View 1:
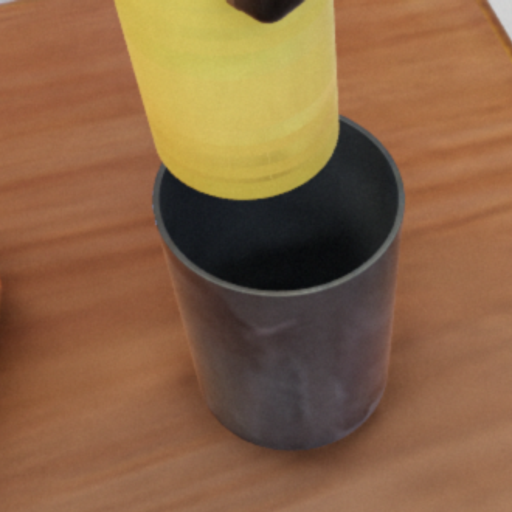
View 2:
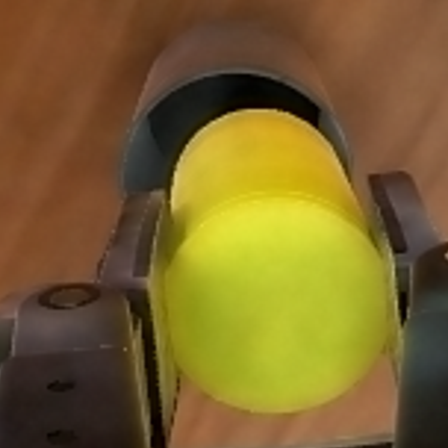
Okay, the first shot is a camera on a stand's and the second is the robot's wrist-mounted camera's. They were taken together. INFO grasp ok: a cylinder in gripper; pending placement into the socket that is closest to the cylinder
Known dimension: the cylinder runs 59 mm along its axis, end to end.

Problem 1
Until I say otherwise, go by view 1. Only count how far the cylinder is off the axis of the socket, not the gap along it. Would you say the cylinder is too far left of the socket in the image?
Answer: Yes
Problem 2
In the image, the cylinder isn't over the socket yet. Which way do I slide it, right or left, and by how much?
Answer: Right, 4.5 mm
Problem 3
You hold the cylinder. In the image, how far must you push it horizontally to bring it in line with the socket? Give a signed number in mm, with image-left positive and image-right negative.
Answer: -4.5 mm
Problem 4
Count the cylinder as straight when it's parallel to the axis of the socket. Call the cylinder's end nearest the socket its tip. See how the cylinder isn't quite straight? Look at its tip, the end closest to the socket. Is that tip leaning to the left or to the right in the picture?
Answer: Right
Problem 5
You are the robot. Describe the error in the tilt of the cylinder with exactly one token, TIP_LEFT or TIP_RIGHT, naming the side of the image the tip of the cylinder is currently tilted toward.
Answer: TIP_RIGHT
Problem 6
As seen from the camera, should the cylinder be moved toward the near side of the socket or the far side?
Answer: near
